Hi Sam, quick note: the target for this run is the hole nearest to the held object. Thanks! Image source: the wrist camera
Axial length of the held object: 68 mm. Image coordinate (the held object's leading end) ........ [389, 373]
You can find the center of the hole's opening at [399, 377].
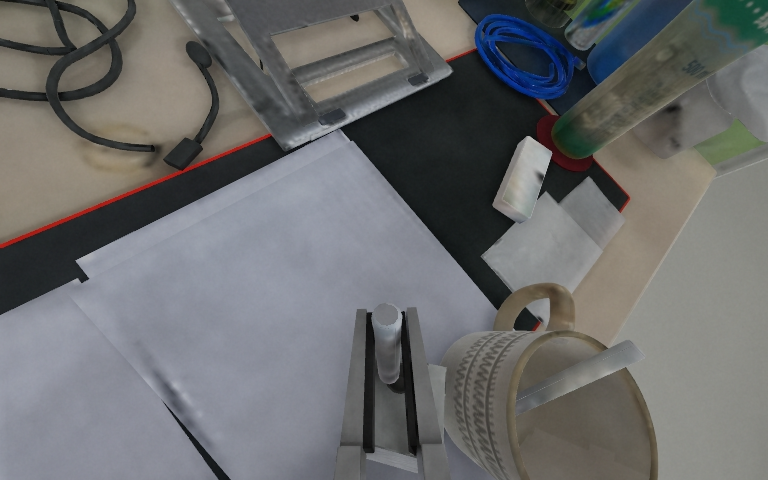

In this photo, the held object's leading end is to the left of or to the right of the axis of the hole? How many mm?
6.2 mm left

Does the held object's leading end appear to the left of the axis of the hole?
yes
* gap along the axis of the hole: 1.7 mm

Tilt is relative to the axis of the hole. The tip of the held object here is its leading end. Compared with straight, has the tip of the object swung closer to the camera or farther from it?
farther

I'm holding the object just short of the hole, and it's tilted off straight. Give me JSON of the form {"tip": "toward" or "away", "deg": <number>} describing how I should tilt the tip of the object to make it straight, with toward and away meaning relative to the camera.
{"tip": "toward", "deg": 5}
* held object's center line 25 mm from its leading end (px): [388, 356]
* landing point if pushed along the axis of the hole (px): [389, 374]
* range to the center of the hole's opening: 16.7 cm
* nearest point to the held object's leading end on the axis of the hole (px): [399, 376]

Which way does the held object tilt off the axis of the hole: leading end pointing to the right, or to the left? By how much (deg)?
0°
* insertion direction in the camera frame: [0.02, 0.76, 0.65]

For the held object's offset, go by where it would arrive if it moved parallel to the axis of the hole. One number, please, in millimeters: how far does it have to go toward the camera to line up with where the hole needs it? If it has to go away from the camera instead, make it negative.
+1.3 mm
